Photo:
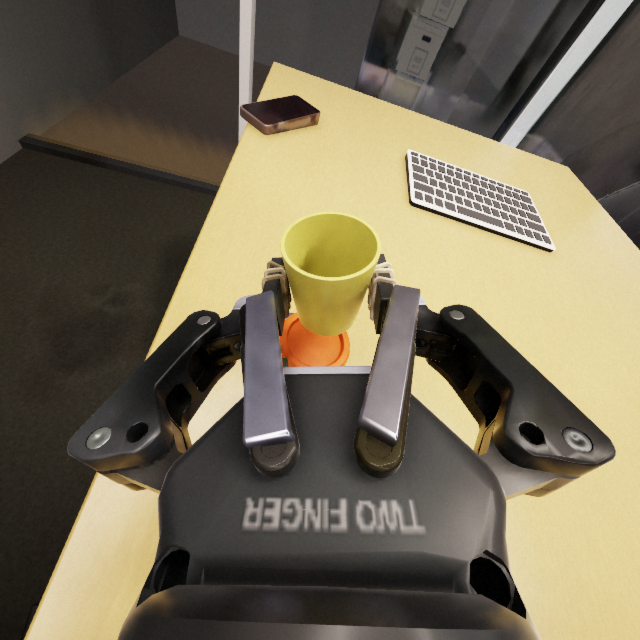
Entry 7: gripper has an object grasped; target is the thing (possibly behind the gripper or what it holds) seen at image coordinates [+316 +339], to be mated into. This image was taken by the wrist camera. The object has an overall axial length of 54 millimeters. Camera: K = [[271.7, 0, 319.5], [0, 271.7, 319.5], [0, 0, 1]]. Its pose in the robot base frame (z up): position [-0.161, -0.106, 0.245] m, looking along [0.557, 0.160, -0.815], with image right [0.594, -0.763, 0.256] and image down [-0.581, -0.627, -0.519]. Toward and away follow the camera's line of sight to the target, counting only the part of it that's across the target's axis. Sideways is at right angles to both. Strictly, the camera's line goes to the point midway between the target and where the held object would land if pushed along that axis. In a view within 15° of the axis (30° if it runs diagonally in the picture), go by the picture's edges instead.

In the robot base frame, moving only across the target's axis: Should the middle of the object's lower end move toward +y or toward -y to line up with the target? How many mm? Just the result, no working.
-y, 3 mm
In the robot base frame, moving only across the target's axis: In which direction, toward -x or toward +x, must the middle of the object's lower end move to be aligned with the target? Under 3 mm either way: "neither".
-x
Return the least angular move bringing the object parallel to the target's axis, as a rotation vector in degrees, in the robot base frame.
[12, 8, 0]
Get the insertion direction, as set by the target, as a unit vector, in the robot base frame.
[0.00, 0.00, -1.00]
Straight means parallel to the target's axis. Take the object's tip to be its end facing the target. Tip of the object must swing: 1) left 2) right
1
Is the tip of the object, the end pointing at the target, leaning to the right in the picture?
Yes
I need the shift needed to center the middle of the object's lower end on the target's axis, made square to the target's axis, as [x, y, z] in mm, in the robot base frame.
[-4.9, -3.4, 0.0]
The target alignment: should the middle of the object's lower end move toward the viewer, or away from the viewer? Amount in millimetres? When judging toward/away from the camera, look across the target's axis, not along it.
Toward, 6 mm
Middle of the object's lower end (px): (327, 311)
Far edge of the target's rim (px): (327, 318)
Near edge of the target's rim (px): (304, 363)
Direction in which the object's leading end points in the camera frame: [-0.01, 0.55, 0.84]
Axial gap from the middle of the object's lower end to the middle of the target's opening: 26 mm
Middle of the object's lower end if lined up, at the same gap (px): (326, 319)
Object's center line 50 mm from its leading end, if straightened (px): (357, 252)
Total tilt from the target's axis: 14.5 degrees
